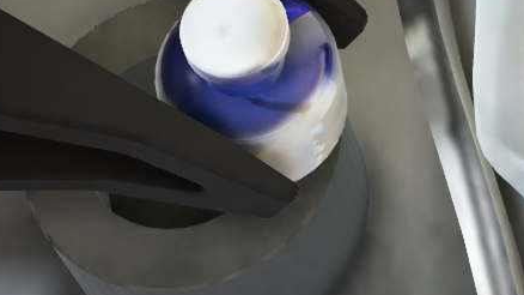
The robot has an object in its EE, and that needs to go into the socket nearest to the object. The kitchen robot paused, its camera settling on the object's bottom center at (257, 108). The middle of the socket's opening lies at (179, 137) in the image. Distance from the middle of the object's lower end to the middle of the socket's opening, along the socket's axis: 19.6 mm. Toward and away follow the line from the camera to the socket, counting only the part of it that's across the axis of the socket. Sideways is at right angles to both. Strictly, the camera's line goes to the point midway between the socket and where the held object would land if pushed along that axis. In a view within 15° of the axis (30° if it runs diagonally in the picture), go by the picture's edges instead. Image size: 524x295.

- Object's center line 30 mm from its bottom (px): (234, 37)
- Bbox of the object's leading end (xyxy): [168, 27, 347, 190]
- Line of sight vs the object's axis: 25 degrees
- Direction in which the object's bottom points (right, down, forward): [0.12, 0.39, 0.91]
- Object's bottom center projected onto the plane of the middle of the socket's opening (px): (278, 153)
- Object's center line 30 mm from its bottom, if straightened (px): (222, 32)
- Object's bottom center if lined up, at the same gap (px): (154, 92)

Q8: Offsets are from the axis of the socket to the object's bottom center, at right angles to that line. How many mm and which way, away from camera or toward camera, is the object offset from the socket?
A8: 12.5 mm toward the camera.

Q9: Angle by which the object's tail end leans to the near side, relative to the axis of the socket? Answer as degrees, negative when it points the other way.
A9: 4

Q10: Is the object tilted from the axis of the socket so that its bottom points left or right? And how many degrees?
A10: Left, 3 degrees

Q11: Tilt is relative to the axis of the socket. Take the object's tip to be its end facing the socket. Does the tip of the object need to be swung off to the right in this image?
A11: Yes.
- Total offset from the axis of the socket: 19.8 mm
